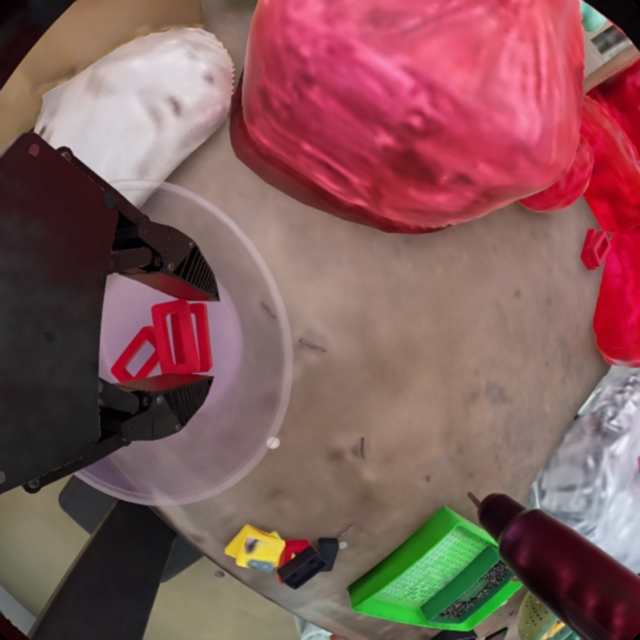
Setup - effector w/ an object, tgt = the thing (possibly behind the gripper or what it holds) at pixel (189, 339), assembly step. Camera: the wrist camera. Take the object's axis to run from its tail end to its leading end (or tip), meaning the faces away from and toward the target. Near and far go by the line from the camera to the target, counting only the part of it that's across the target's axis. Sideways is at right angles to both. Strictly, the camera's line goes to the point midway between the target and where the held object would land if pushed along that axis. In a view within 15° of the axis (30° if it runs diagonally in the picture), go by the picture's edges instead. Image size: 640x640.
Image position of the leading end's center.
[177, 338]
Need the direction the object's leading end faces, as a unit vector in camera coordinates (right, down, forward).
[-0.17, 0.08, 0.98]
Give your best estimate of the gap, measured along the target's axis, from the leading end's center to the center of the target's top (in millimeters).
3.6 mm
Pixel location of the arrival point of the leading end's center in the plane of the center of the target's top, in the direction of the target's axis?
[179, 338]
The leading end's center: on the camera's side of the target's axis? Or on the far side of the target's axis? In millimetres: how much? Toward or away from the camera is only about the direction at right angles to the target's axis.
Far side, 6.1 mm
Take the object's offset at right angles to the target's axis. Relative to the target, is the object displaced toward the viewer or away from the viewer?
Away from the viewer
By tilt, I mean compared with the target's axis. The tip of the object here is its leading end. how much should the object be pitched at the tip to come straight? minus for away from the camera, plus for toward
+4°
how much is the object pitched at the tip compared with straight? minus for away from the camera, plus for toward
-4°
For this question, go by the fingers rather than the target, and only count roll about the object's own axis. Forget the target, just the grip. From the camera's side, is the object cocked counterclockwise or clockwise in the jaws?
counterclockwise
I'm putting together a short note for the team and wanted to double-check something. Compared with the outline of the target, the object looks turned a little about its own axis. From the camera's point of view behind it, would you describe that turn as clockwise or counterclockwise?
Counterclockwise
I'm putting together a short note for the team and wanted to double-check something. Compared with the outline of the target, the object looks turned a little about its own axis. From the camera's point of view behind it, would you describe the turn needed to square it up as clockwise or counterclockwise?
Clockwise
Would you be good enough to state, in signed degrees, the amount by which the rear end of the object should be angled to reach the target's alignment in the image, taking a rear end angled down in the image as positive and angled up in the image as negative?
+7°
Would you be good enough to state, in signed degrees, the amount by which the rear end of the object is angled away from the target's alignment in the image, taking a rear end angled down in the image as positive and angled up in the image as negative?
-7°
